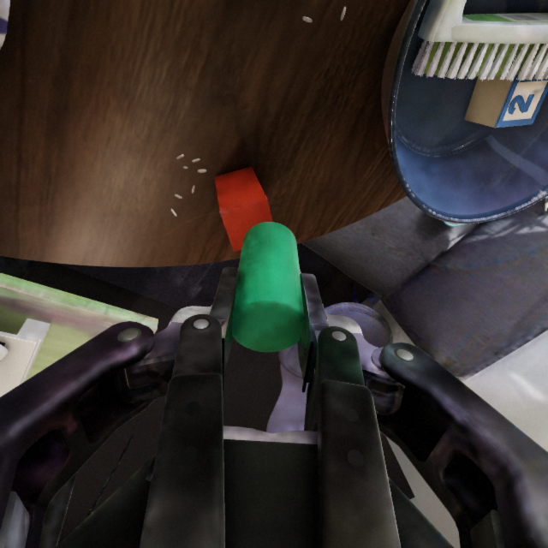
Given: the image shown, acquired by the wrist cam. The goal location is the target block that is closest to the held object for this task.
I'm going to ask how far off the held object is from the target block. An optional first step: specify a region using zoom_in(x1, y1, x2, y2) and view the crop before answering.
zoom_in(130, 110, 380, 360)
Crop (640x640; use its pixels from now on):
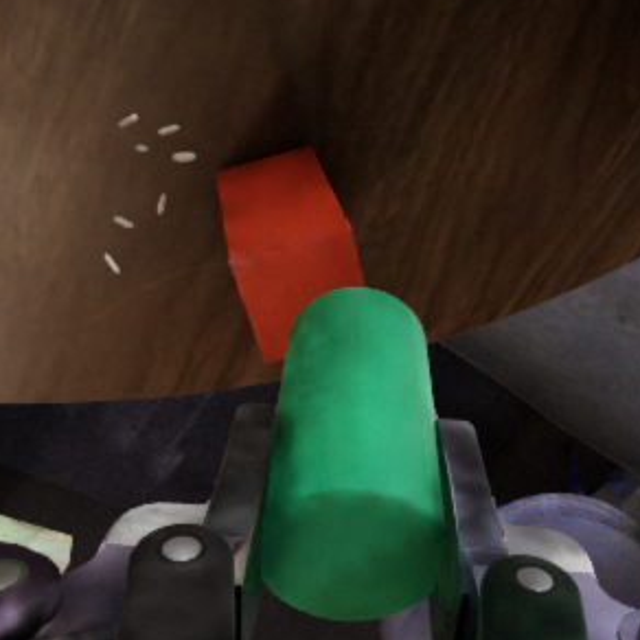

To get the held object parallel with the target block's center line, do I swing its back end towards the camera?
no

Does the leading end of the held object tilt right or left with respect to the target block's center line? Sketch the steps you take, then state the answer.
Leading end at (357, 346)
50 mm back along its center line: (352, 511)
If it were straight, that would be at (419, 510)
The difference has a component of 63.0 px left
At about 6.32 px/mm, that's 63.0 / 6.32 = 10.0 mm
Its back end leans asin(10.0 / 50) = 12° that way, so its leading end points right
Answer: right
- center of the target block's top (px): (306, 300)
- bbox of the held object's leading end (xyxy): [288, 285, 425, 402]
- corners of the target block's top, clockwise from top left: (228, 263), (352, 228), (376, 333), (265, 366)
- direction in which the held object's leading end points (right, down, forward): [0.00, -0.60, 0.80]
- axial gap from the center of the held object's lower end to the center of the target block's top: 25.2 mm
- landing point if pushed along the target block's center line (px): (336, 291)
